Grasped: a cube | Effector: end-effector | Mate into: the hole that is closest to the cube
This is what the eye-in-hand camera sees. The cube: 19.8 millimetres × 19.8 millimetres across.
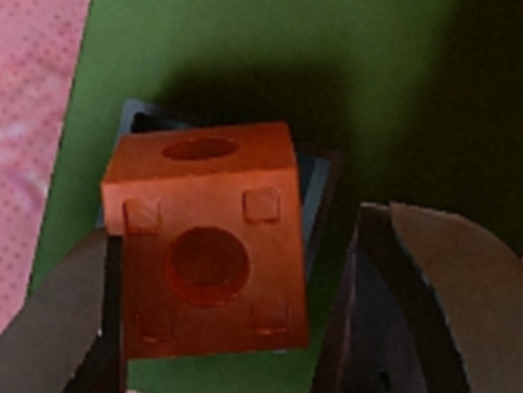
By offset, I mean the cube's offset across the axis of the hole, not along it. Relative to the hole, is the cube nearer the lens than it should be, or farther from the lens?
Nearer
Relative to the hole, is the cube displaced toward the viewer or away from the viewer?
Toward the viewer
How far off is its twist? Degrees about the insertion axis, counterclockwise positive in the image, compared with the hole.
+19.1
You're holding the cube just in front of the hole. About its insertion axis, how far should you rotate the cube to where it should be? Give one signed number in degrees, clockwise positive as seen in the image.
+19.1°
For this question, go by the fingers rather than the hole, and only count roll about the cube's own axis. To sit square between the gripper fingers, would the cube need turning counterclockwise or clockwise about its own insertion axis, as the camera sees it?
Clockwise
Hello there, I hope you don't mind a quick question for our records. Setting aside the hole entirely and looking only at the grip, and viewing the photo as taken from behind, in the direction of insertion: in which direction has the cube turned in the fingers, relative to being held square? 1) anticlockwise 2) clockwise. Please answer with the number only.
1
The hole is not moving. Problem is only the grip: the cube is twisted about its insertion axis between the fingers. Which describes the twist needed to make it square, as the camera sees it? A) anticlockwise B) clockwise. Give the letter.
B
